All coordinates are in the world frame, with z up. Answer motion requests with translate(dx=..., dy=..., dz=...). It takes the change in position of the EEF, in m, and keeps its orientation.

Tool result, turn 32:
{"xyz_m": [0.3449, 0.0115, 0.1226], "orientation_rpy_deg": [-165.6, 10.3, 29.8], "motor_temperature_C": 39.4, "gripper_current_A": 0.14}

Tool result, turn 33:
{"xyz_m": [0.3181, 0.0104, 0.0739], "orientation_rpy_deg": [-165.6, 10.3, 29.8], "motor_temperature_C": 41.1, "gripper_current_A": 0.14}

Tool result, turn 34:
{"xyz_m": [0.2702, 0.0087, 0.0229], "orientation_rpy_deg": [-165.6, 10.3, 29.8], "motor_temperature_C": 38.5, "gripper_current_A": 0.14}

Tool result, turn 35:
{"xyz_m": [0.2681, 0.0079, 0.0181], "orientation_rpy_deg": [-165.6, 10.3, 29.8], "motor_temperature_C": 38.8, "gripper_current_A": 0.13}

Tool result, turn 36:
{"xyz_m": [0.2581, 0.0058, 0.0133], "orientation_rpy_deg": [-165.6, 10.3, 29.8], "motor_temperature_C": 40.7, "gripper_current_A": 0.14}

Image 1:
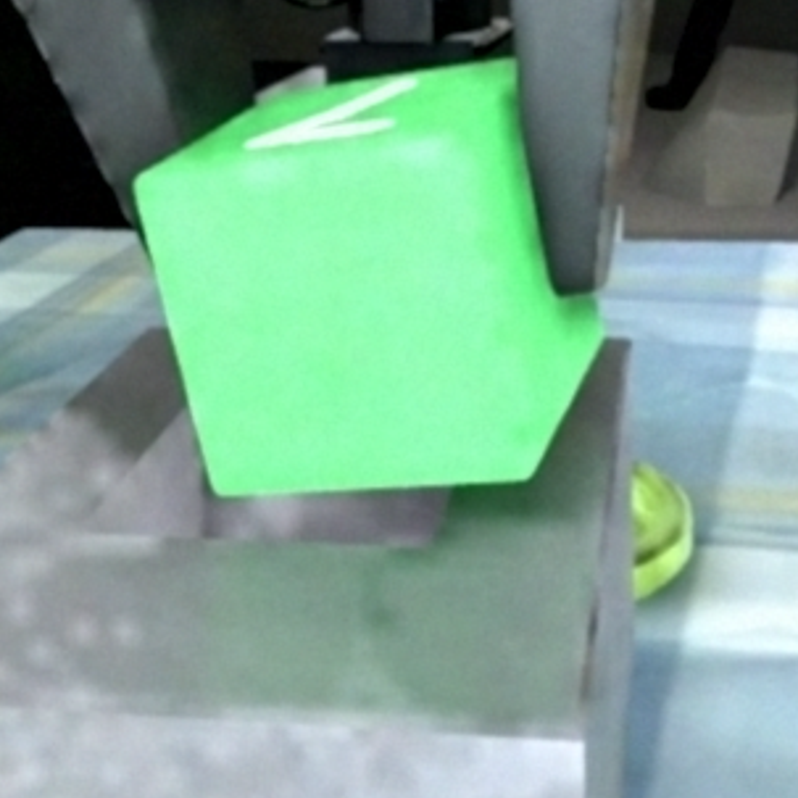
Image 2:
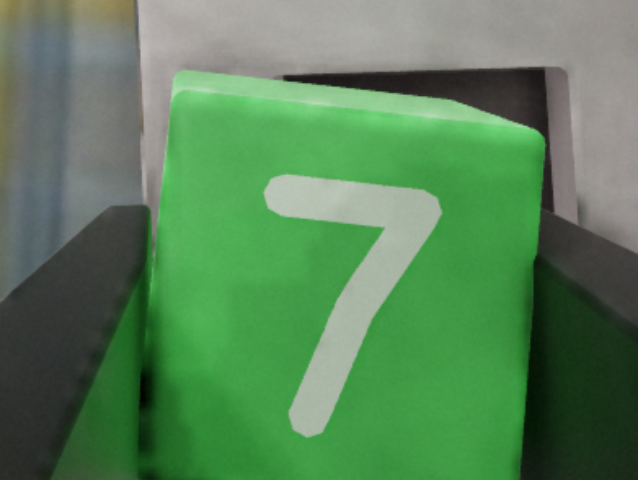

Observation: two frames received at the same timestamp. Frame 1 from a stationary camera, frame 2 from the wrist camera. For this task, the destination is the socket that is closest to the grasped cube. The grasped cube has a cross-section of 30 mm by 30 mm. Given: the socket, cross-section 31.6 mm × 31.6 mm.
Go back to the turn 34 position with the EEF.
translate(dx=0.0121, dy=0.0029, dz=0.0096)
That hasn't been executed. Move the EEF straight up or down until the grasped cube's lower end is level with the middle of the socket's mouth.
translate(dx=0.0000, dy=0.0000, dz=-0.0057)
